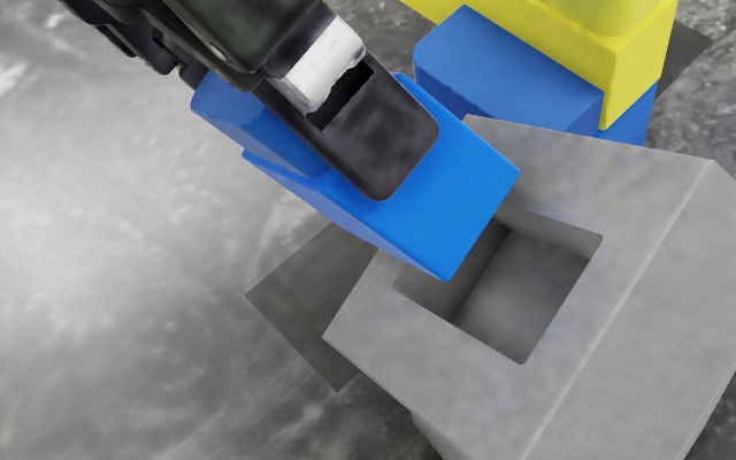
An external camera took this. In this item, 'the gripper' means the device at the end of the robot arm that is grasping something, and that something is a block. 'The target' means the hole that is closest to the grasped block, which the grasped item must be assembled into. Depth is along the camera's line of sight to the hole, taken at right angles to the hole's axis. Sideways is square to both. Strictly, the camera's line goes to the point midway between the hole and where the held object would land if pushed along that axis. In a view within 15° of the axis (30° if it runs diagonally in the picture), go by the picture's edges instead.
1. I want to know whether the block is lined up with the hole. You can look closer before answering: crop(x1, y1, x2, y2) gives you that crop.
crop(220, 40, 630, 450)
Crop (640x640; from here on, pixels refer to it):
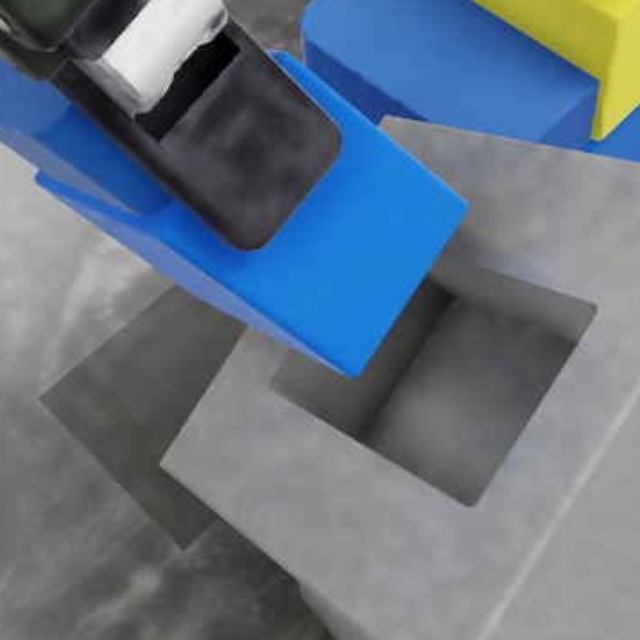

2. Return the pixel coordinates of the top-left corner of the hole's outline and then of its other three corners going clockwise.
[367, 228], [601, 306], [472, 510], [265, 386]

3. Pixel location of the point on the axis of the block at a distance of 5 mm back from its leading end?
[296, 238]

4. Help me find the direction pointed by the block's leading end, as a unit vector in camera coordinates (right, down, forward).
[0.73, 0.52, 0.44]

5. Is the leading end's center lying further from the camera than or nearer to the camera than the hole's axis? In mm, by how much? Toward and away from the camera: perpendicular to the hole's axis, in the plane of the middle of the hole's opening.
26.8 mm further

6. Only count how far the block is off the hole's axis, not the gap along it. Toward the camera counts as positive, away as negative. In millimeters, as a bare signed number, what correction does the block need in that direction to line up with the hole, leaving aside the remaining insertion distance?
26.8

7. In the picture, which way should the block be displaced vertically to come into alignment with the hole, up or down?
Down

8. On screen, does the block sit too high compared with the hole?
Yes

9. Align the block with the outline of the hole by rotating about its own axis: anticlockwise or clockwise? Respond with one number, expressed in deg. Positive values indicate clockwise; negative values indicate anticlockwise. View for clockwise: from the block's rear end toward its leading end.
0

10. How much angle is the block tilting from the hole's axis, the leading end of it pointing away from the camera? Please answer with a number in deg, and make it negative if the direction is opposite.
-1

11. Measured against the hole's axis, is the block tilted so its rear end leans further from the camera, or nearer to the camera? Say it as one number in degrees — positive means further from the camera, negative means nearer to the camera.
1

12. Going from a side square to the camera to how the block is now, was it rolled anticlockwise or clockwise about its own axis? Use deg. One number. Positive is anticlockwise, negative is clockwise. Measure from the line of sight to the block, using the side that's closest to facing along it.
8

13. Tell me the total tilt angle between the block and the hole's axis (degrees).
1
